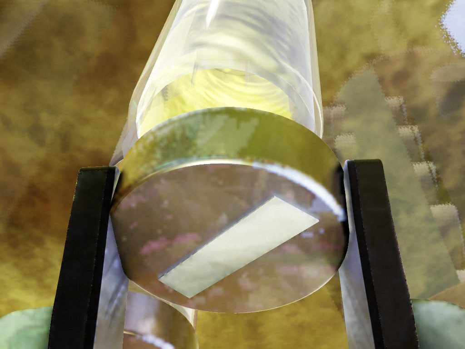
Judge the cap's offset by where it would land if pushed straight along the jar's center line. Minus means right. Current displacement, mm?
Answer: -2.6 mm
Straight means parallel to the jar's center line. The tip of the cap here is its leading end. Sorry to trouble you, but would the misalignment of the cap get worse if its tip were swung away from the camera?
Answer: No
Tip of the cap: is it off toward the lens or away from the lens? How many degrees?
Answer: Toward the lens, 6°
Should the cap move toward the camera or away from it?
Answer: toward
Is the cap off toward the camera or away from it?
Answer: away
